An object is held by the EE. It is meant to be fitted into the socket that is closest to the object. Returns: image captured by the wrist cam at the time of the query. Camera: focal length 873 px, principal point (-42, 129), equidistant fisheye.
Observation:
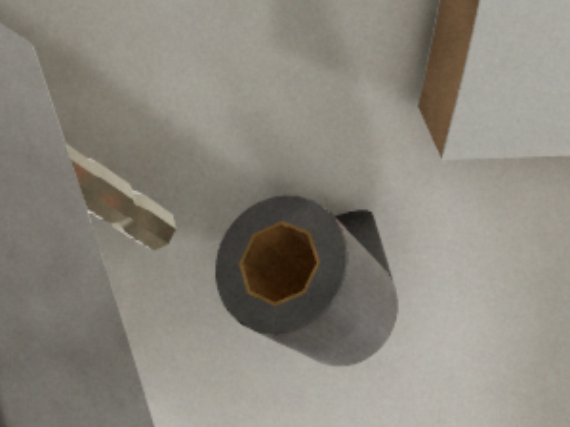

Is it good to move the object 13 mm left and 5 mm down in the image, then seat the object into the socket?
No. That move goes the wrong way. Swing the object's tail end 3° right and 4° down in the image, pivoting on its leading end. Shift the object 13 mm right and 5 mm down in the image. Then slide it straight in.
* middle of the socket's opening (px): (278, 262)
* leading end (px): (157, 229)
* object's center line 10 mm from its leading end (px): (121, 206)
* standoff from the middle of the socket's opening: 14 mm
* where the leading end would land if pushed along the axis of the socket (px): (197, 253)
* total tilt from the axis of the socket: 5°
